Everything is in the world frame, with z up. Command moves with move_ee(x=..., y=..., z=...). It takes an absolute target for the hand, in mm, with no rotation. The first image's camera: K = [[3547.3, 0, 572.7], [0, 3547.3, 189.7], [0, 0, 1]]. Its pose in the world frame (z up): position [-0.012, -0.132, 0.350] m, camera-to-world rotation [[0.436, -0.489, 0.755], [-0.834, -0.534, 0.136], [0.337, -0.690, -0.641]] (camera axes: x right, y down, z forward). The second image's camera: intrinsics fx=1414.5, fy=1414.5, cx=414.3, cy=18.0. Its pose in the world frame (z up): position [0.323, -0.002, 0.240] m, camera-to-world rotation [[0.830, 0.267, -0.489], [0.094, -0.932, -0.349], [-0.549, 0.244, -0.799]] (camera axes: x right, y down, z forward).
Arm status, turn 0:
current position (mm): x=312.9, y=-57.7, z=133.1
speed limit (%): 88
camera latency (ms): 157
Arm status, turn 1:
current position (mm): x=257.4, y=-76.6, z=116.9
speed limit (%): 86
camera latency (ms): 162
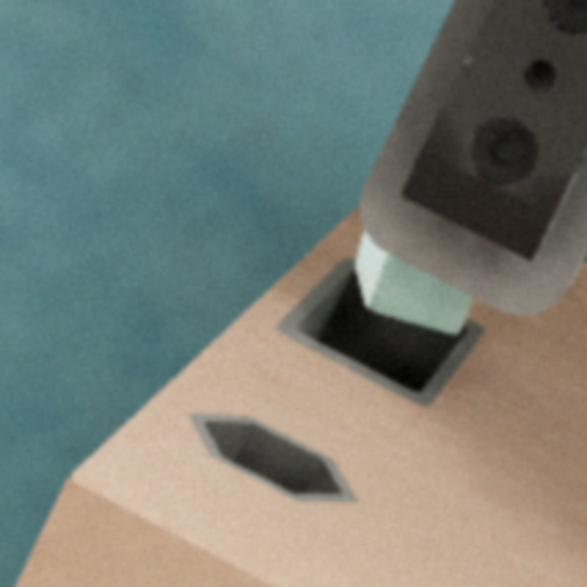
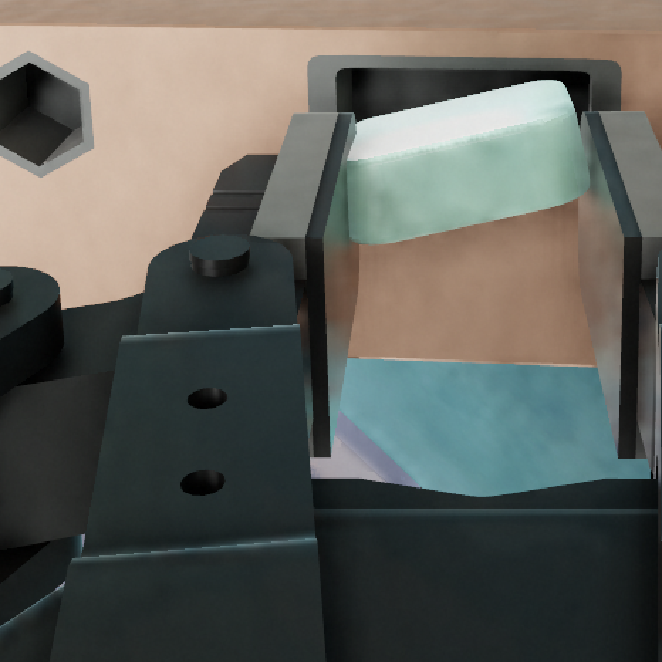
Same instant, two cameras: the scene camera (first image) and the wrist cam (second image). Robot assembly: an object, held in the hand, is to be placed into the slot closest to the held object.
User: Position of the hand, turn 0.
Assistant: x=312.9, y=-57.7, z=133.1
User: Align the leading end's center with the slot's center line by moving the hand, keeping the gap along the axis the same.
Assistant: move_ee(x=257.4, y=-76.1, z=116.9)
